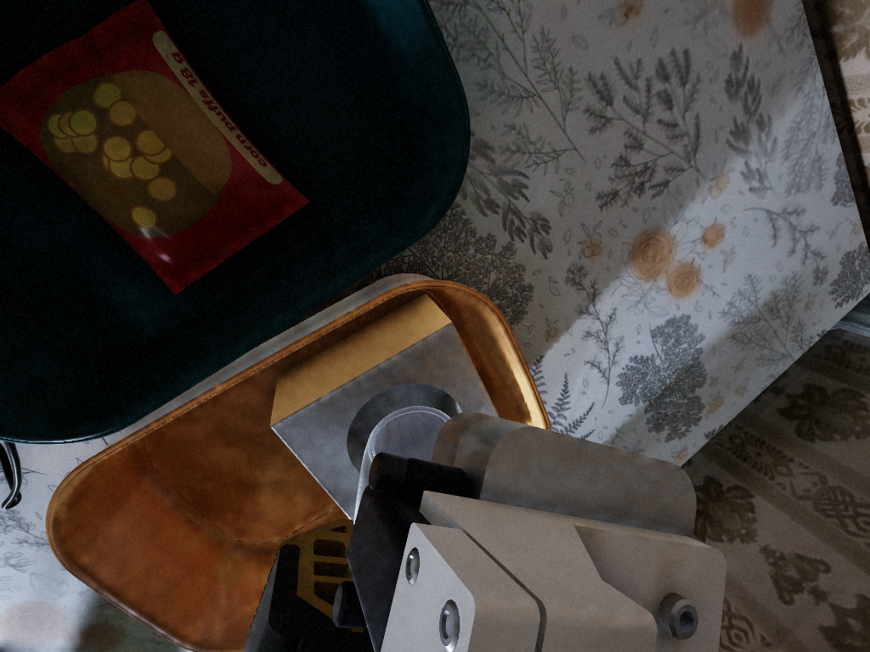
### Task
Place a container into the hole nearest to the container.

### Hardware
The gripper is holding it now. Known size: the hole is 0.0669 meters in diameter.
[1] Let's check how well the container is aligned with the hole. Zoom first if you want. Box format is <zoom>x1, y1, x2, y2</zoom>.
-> <zoom>290, 320, 520, 550</zoom>
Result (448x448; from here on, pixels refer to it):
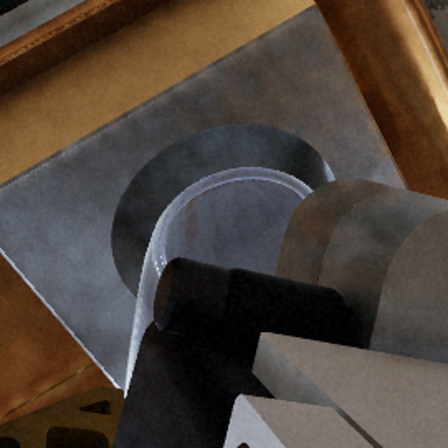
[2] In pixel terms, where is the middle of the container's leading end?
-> [239, 238]
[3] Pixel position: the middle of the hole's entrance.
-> [229, 227]
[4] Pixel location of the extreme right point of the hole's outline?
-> [336, 184]
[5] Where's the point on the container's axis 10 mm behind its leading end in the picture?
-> [245, 262]
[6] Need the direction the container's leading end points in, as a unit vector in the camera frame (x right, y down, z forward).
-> [-0.22, -0.41, 0.89]
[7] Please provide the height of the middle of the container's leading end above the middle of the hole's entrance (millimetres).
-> 5.8
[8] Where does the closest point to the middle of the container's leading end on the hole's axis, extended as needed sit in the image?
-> [234, 239]
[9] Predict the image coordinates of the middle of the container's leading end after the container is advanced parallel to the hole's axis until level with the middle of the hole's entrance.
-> [235, 226]
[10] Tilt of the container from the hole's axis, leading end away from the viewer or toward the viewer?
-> Toward
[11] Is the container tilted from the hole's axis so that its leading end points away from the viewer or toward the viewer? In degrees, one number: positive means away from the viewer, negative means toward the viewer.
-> -3
